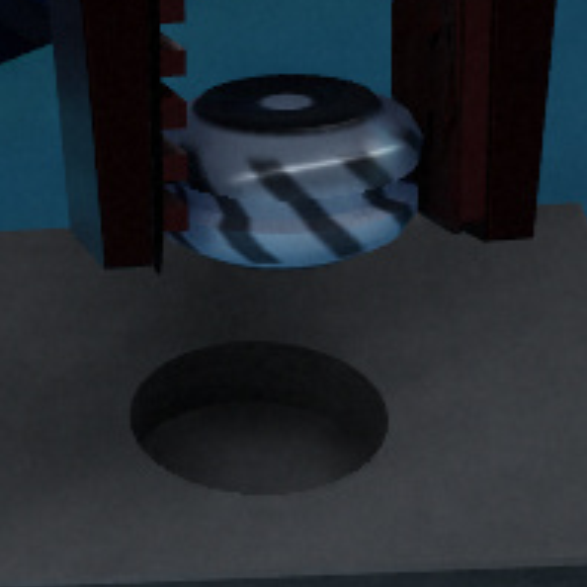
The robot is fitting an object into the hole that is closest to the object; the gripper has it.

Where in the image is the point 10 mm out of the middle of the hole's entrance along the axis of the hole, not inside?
(264, 325)
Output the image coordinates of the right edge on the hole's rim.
(388, 421)
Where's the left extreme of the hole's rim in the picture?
(129, 408)
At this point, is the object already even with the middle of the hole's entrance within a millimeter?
No
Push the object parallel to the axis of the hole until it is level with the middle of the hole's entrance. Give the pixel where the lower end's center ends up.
(265, 431)
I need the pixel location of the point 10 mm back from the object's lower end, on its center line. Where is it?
(285, 124)
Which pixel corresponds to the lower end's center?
(281, 238)
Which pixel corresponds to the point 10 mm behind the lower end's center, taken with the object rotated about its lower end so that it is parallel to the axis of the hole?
(289, 134)
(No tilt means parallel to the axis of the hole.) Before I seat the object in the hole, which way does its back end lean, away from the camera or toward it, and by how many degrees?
Away from the camera, by 12 degrees.
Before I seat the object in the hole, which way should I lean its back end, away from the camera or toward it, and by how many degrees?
Toward the camera, by 12 degrees.
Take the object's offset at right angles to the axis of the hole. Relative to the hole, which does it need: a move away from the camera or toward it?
away
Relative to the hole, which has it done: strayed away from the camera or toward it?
toward
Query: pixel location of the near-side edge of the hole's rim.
(251, 494)
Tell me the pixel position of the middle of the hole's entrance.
(257, 415)
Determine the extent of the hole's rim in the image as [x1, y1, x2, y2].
[130, 341, 388, 494]
